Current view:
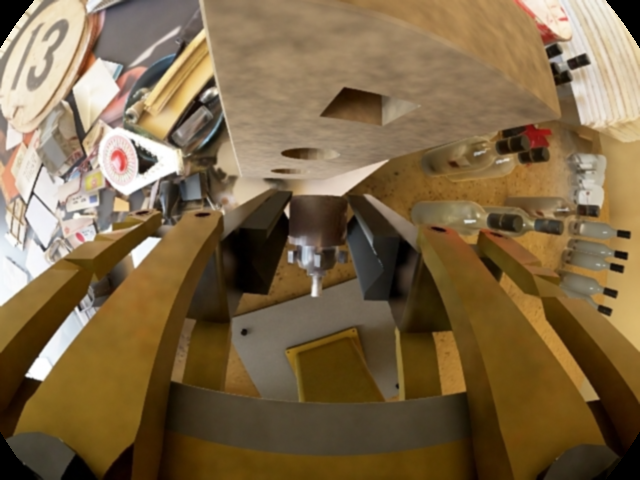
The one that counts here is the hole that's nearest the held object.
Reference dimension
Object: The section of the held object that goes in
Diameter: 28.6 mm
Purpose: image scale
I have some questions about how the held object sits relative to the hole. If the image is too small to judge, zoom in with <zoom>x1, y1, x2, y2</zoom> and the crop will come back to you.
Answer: <zoom>210, 120, 420, 330</zoom>
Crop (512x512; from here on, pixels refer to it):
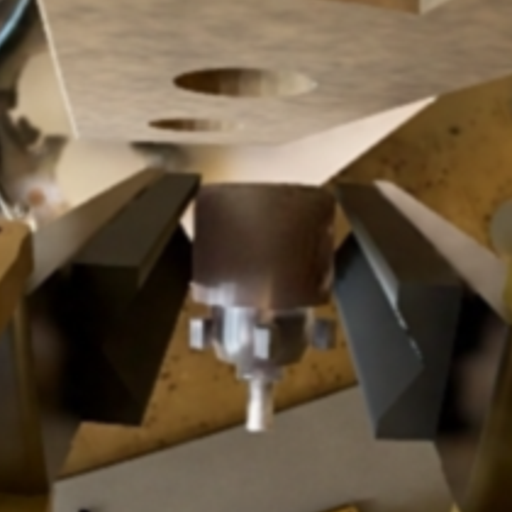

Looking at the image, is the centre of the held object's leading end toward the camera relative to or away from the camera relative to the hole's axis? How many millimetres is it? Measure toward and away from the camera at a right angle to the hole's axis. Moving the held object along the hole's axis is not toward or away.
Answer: Can't tell exactly from this view: probably between 8 mm toward and 3 mm away. A closer look or another angle would help.

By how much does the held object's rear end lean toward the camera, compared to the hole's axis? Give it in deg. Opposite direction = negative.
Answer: 1.1

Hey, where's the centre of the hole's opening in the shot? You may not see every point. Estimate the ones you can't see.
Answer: [244, 84]

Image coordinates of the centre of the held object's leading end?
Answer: [265, 186]

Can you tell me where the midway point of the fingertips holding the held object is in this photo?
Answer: [265, 224]

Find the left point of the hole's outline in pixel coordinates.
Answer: [172, 83]

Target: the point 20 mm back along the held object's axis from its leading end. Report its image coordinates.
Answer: [262, 284]

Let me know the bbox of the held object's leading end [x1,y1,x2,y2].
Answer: [197, 181, 333, 190]

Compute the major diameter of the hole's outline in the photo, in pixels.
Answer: 143

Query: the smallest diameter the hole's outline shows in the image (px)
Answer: 29

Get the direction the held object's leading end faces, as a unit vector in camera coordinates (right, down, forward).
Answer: [0.02, -0.99, -0.10]

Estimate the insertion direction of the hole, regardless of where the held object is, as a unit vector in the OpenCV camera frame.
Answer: [0.03, -0.99, -0.12]

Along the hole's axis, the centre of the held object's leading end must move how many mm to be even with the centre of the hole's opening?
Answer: 21 mm
